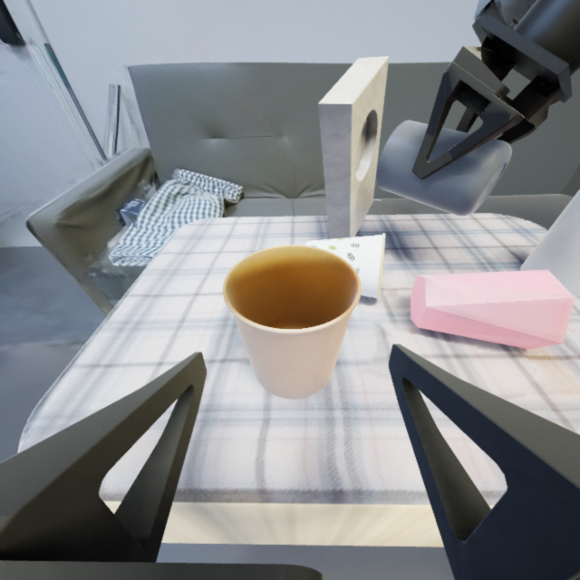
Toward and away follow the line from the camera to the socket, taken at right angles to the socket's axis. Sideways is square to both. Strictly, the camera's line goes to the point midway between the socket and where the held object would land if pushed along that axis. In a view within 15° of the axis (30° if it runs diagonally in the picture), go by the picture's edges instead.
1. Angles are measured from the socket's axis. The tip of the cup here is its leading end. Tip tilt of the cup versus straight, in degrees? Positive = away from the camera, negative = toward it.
+15.8°
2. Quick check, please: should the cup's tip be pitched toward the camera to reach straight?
Yes
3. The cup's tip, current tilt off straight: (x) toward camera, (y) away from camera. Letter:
y
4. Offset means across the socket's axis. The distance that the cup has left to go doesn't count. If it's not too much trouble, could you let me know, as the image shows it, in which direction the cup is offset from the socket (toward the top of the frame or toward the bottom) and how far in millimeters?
Toward the bottom of the frame, 7.0 mm
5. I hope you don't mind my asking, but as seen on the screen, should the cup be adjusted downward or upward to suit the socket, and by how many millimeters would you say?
Upward, 7.0 mm
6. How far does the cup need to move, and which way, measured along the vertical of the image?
7.0 mm toward the top
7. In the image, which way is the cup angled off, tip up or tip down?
Tip up
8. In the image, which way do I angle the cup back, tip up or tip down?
Tip down
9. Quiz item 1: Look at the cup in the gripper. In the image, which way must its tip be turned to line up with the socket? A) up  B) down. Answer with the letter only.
B
